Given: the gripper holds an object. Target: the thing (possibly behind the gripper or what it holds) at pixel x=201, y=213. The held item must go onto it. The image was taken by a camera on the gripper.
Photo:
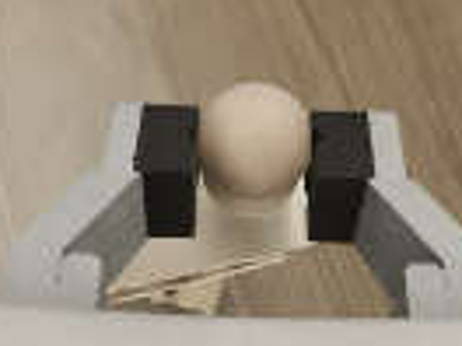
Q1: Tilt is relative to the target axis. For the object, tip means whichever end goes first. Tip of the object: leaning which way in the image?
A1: Right
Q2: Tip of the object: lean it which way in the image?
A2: Left
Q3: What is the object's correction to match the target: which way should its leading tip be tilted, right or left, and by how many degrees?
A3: Left, 9 degrees
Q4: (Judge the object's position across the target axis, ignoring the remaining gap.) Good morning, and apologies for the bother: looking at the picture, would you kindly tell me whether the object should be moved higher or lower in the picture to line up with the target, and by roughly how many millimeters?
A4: Lower, by 8.2 mm
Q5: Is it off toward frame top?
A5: Yes
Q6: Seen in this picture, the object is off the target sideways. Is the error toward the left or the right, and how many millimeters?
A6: Toward the right, 7.9 mm
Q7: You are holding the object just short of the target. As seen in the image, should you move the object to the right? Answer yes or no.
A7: No
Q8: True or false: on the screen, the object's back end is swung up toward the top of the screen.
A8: False
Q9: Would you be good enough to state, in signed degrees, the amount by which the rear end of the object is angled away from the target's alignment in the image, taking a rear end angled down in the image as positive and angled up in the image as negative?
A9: +9°
